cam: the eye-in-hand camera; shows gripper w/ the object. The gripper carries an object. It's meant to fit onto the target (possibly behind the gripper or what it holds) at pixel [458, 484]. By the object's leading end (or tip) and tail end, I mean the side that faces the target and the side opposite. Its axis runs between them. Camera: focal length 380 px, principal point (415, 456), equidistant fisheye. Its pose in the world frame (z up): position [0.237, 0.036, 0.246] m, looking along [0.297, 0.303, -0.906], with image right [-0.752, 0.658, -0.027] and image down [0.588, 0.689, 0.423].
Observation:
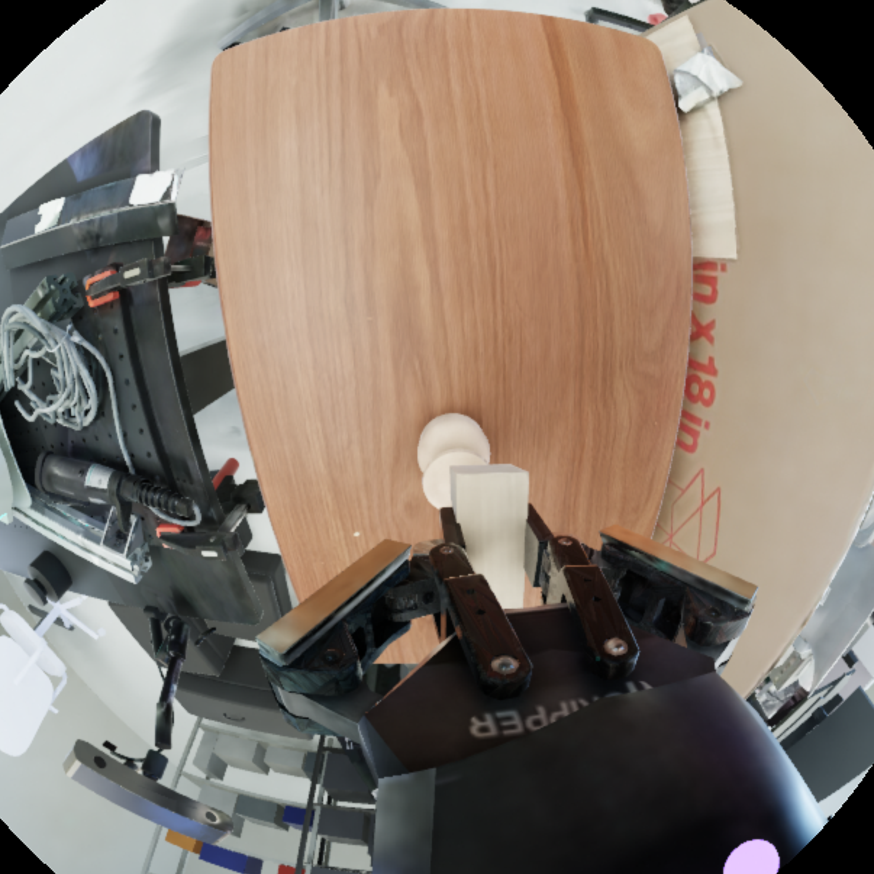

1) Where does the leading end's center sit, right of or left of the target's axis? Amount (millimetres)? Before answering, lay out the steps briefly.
Leading end at (480, 527), target at (458, 484)
Gap along the axis ≈ 40.5 mm
Pushed straight on, it lands at (472, 485)
Its miss has a component of 13.6 px right
Scale that way ≈ 1.76 px/mm
Offset = 13.6 / 1.76 = 7.7 mm
So: Right, 7.7 mm
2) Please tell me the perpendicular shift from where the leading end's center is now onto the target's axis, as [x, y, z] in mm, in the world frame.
[5.5, -6.1, 0.0]
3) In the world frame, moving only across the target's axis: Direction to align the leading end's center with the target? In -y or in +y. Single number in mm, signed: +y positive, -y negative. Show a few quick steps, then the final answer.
Move right ≈ -7.7 mm, along [-0.88, 0.48, 0.00]
Move away from the camera ≈ -2.7 mm, along [0.48, 0.88, 0.00]
y: -7.7 × 0.48 + -2.7 × 0.88 = -6.1 mm
So: -6.1
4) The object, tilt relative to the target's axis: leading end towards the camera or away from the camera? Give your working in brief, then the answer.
Leading end at (480, 527)
20 mm back along its center line: (487, 540)
If it were straight, that would be at (486, 554)
The difference has a component of 11.3 px towards the camera
At about 1.77 px/mm, that's 11.3 / 1.77 = 6.4 mm
Its tail end leans asin(6.4 / 20) = 19° that way, so its leading end points away from the camera
So: Away
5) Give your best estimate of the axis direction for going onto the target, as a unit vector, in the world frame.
[0.00, 0.00, -1.00]
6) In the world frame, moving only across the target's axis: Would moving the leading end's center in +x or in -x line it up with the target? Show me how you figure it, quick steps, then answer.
Move right ≈ -7.7 mm, along [-0.88, 0.48, 0.00]
Move away from the camera ≈ -2.7 mm, along [0.48, 0.88, 0.00]
x: -7.7 × -0.88 + -2.7 × 0.48 = 5.5 mm
So: +x
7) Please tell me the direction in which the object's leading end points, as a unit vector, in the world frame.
[0.22, 0.24, -0.94]
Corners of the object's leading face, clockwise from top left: (449, 465), (511, 463), (508, 582), (450, 586)
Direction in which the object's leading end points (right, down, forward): [0.01, -0.10, 0.99]
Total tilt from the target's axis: 19°
